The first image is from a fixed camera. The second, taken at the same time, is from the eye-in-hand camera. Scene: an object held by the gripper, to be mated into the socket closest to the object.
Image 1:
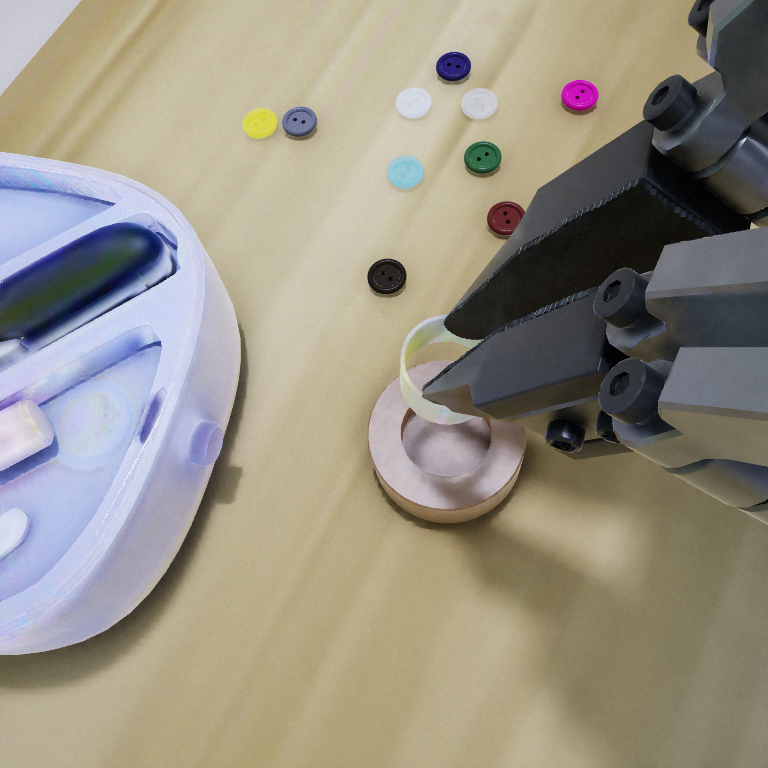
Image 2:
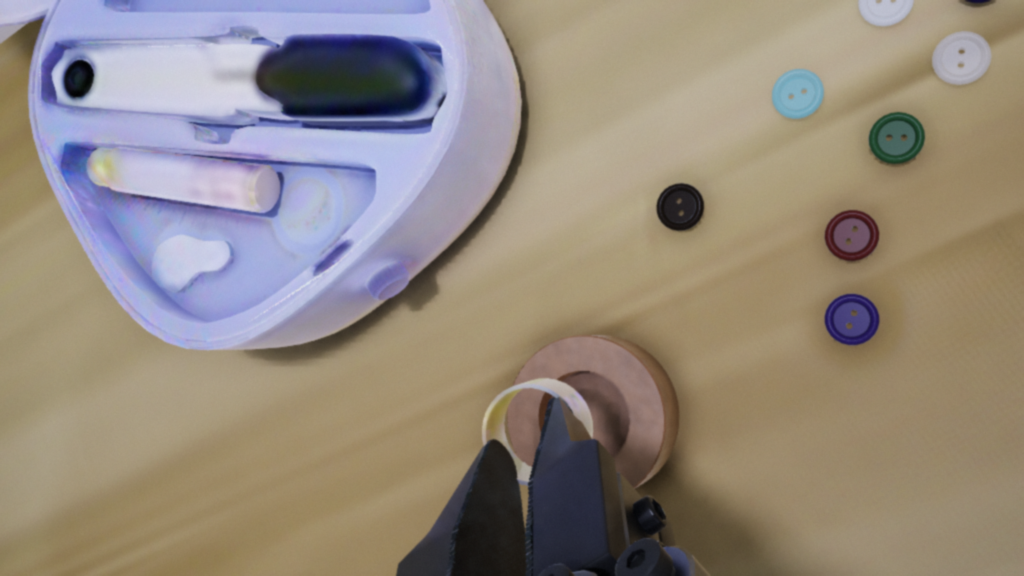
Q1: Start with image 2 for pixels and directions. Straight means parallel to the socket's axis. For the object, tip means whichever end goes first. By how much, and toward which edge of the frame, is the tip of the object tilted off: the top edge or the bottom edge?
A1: 4° toward the top edge

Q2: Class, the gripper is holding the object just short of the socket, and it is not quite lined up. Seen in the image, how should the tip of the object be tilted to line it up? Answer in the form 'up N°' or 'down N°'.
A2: down 4°

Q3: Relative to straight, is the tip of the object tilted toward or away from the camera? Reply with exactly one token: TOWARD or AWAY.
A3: AWAY

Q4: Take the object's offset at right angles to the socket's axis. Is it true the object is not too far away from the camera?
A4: Yes
